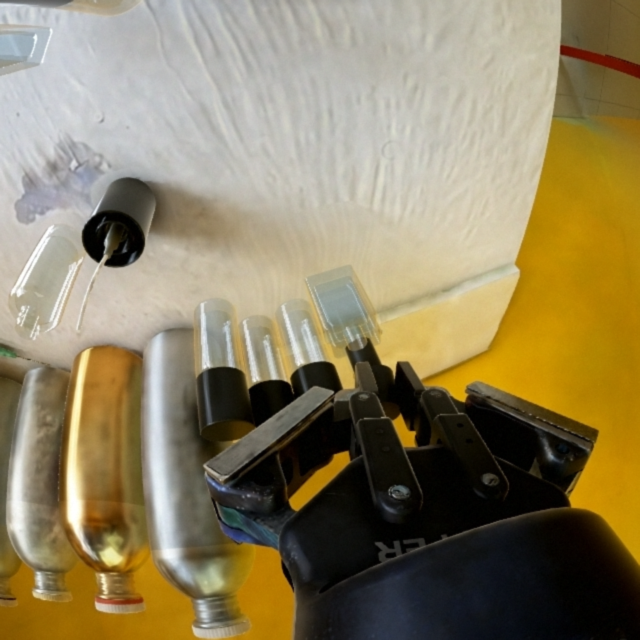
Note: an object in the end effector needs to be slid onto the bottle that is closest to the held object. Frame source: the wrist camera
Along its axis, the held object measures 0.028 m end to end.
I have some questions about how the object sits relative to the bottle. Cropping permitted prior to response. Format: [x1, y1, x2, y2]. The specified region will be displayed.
[330, 330, 430, 430]
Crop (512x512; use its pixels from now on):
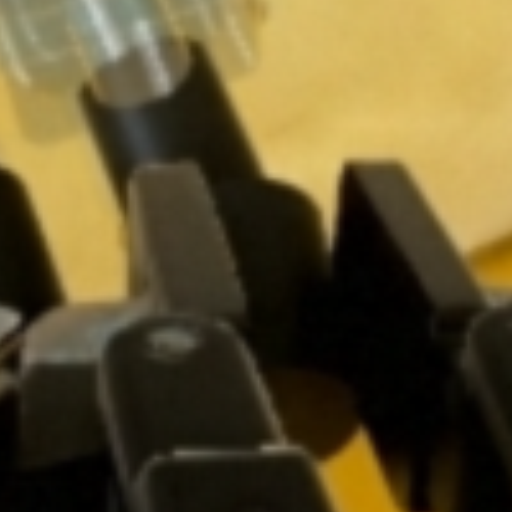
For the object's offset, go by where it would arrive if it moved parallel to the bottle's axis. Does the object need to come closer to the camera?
Yes.
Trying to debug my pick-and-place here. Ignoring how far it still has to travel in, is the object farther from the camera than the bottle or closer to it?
Farther
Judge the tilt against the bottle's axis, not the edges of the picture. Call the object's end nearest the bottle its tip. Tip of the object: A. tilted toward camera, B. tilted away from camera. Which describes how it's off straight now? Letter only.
B
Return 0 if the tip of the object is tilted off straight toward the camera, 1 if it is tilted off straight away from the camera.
1
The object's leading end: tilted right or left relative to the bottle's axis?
Right
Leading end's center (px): [242, 238]
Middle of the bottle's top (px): [143, 76]
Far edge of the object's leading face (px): [259, 290]
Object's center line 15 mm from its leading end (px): [260, 336]
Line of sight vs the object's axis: 47°
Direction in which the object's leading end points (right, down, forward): [0.00, -0.58, 0.81]
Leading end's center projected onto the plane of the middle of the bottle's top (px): [172, 78]
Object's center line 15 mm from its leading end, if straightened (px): [290, 350]
